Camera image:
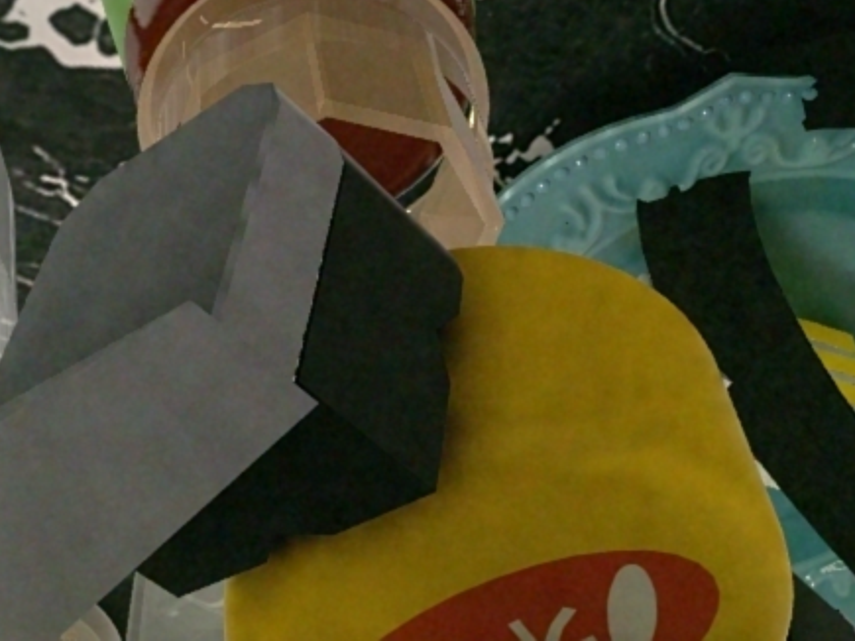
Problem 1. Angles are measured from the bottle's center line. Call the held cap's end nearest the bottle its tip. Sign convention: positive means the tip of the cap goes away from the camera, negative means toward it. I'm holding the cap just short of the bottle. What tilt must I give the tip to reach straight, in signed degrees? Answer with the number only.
-2

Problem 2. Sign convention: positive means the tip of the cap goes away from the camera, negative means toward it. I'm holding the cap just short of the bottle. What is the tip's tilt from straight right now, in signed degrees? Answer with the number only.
2

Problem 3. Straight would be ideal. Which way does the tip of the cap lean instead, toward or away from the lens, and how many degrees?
Away from the lens, 2°

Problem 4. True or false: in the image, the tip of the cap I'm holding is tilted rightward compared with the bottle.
True

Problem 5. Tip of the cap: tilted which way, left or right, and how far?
4° to the right

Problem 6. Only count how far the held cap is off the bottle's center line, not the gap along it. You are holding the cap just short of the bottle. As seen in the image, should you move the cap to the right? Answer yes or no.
No

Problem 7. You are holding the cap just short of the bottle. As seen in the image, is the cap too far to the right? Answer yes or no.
Yes
